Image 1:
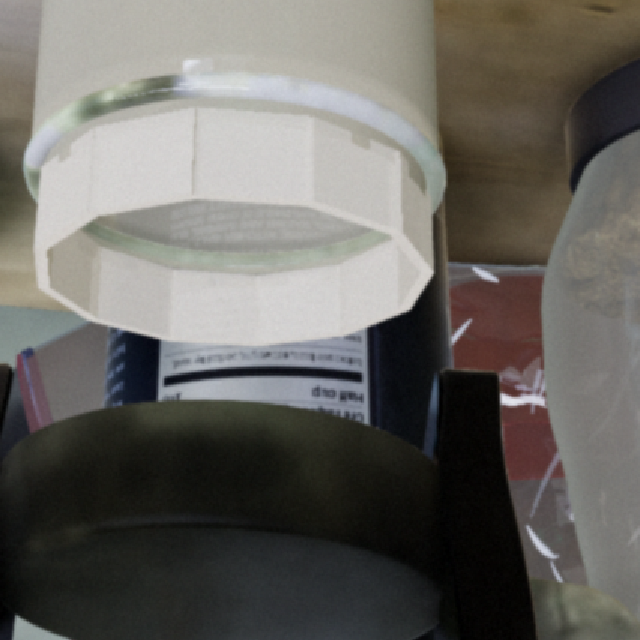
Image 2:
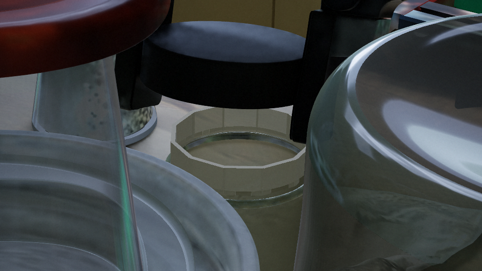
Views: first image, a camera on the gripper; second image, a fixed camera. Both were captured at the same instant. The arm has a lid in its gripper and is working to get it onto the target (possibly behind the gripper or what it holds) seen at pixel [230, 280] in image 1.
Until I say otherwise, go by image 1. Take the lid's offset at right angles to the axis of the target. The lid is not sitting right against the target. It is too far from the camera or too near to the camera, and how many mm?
Too far from the camera, by 11 mm.

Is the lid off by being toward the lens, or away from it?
Away from the lens, 11 mm.

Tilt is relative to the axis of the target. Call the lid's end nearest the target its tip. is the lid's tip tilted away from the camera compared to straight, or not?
yes

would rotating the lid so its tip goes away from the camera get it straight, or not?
no
